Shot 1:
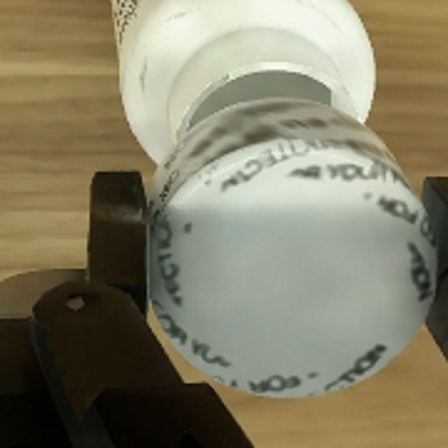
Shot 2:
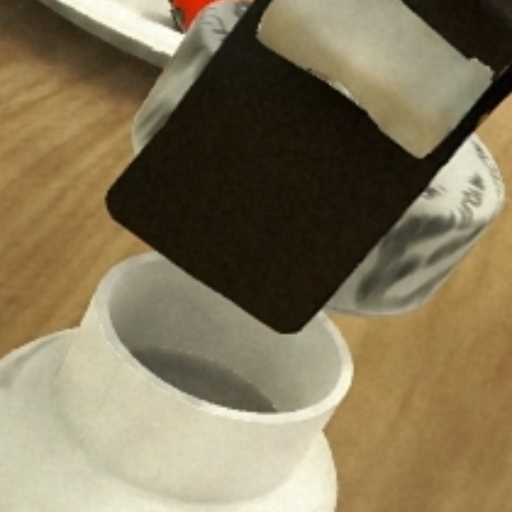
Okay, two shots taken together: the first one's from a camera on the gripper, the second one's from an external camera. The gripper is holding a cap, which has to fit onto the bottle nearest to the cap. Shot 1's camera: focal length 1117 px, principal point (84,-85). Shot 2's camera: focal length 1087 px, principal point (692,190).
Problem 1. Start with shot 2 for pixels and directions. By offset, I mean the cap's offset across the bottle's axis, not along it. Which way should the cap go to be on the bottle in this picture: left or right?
right

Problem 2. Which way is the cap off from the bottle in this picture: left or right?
left

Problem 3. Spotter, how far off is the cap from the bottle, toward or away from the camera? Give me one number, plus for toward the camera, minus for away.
-2.2 mm

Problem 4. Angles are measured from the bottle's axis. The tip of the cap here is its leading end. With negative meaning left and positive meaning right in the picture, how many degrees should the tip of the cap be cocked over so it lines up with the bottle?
6°

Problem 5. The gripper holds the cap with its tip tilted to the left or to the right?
The tip is tilted to the left.
